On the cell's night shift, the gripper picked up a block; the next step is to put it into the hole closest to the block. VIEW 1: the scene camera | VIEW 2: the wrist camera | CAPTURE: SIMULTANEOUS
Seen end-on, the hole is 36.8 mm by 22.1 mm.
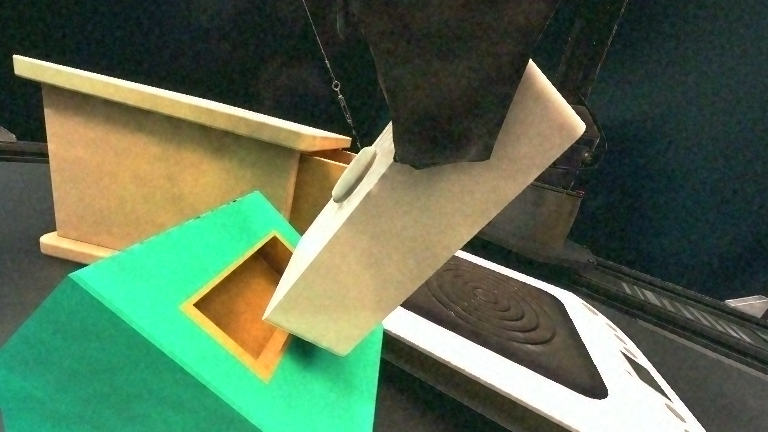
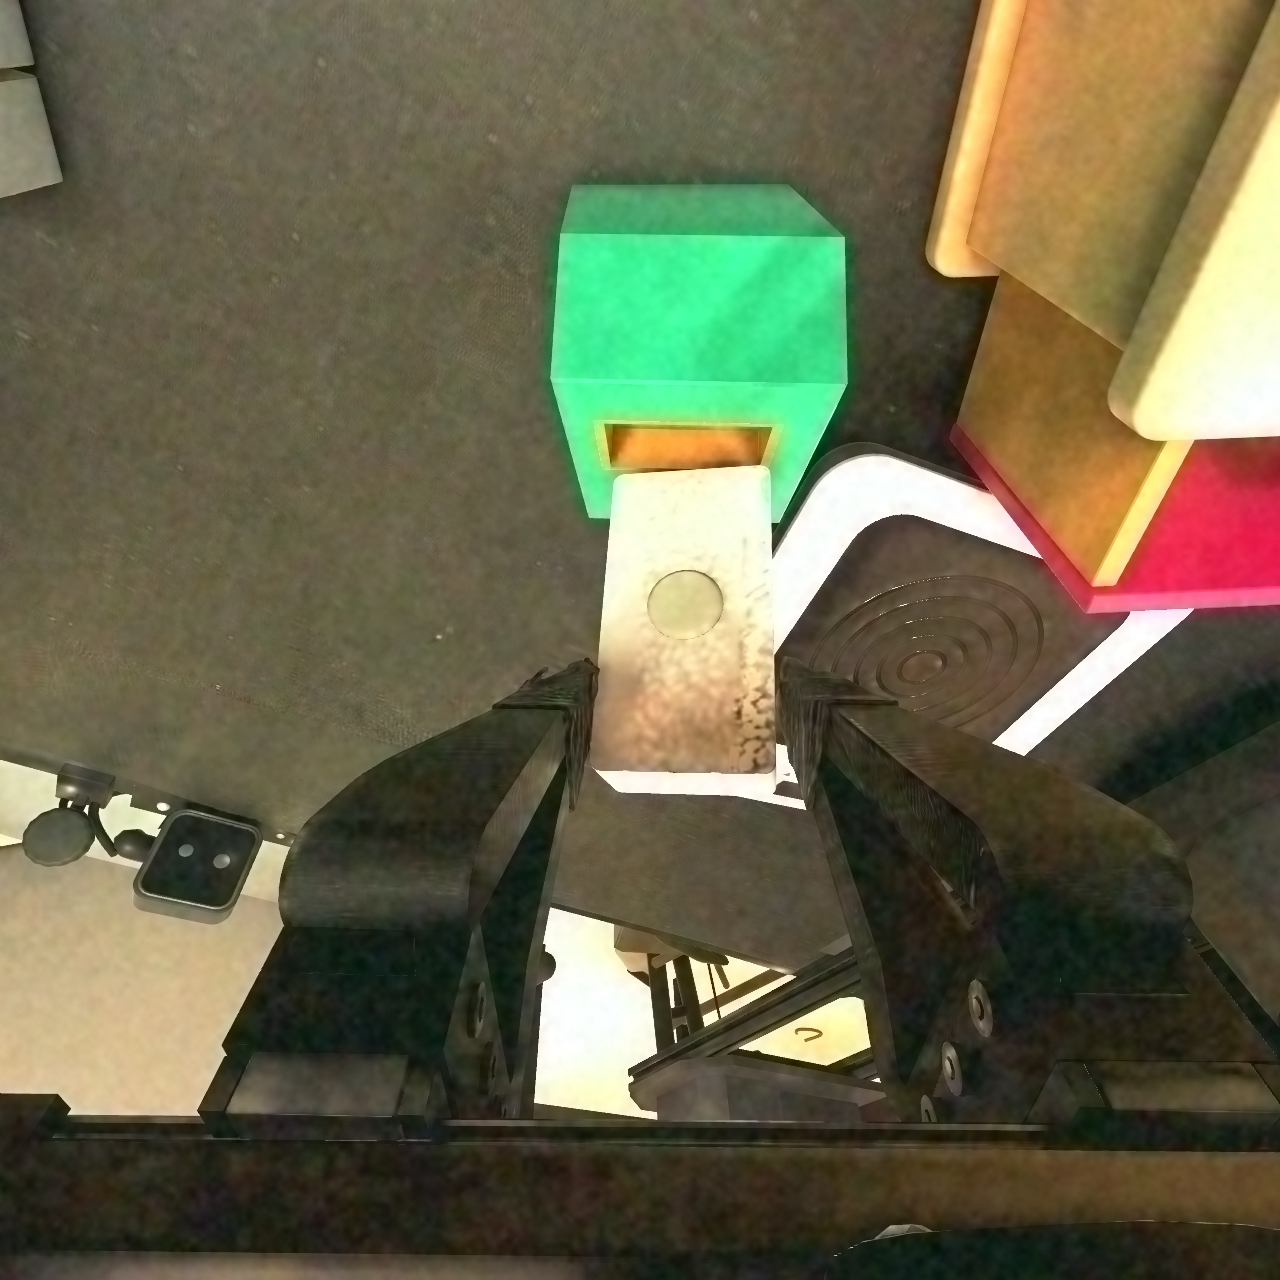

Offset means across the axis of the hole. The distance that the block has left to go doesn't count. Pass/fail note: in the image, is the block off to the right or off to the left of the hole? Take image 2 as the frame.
Off to the right

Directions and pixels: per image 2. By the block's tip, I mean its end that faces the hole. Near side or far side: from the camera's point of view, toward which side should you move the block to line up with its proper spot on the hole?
Near side

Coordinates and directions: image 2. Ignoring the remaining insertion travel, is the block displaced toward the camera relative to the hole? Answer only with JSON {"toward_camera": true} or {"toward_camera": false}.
{"toward_camera": false}

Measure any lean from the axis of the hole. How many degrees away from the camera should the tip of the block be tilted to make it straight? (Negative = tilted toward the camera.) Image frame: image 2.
-12°

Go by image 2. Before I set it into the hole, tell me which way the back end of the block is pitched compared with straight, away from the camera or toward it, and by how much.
Toward the camera by 12°

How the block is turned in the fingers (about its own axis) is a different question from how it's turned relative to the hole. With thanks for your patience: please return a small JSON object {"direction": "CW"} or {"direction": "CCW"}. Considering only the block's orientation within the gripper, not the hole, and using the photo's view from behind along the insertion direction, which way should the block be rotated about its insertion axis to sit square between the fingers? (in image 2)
{"direction": "CW"}

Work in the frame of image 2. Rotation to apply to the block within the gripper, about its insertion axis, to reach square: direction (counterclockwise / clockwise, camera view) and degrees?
clockwise, 10°

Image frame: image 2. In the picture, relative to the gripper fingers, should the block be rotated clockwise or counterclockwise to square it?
It should be rotated clockwise.

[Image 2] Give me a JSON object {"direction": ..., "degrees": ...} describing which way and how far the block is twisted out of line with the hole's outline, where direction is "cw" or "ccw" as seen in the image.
{"direction": "ccw", "degrees": 9}

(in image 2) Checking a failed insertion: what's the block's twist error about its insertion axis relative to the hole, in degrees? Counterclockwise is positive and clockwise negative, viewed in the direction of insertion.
9°
